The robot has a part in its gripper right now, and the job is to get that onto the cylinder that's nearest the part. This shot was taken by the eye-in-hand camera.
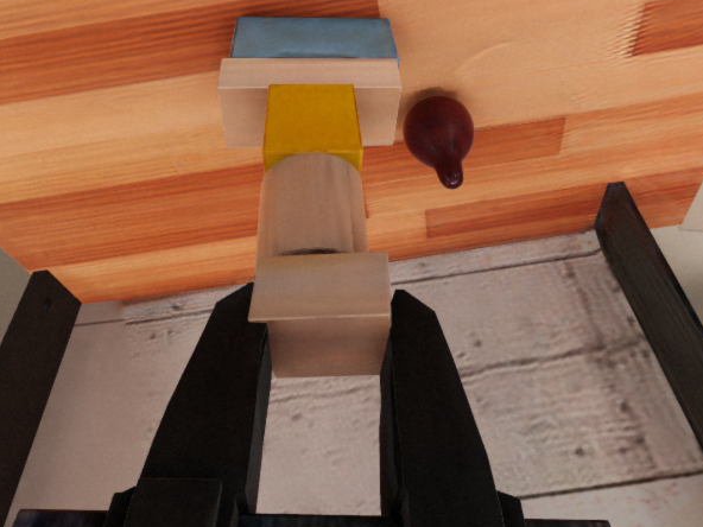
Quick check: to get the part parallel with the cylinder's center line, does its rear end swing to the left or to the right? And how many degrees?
Right, 5°
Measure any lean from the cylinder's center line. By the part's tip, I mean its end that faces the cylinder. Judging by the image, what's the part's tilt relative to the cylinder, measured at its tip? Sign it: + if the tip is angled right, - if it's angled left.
5°
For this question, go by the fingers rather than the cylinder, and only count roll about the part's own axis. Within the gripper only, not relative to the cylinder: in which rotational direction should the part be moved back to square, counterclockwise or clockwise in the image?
Clockwise
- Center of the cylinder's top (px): (313, 281)
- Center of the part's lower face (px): (330, 286)
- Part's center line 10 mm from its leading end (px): (328, 328)
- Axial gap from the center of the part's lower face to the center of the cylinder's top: 2 mm
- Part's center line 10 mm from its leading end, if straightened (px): (332, 328)
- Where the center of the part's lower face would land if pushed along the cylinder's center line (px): (330, 277)
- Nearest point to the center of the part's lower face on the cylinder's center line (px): (313, 291)
